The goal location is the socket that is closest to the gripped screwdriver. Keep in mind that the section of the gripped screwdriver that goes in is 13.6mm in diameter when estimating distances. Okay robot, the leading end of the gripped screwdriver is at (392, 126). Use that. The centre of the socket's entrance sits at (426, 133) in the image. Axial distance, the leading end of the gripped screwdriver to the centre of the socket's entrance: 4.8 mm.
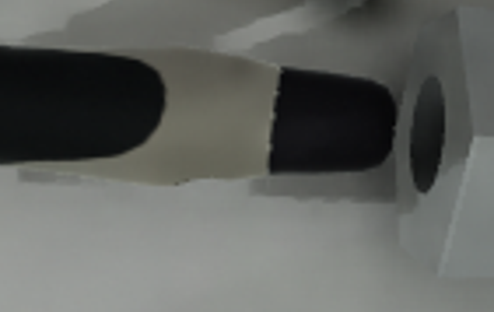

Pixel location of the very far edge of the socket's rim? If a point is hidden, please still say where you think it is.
(411, 131)

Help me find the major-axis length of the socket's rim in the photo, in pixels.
119 px

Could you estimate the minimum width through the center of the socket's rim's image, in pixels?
33 px

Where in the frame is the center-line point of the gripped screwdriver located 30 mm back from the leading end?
(141, 112)

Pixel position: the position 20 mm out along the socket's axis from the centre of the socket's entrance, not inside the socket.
(271, 122)

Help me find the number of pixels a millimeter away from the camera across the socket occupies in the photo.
2.1

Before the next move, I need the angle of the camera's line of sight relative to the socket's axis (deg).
74°

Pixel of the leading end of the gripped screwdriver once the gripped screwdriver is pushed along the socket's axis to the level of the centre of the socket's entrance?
(427, 128)

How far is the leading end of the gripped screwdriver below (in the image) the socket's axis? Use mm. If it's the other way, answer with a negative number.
-0.6

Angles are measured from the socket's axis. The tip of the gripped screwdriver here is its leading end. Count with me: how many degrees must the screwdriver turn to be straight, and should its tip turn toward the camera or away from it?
4 degrees, away from the camera.
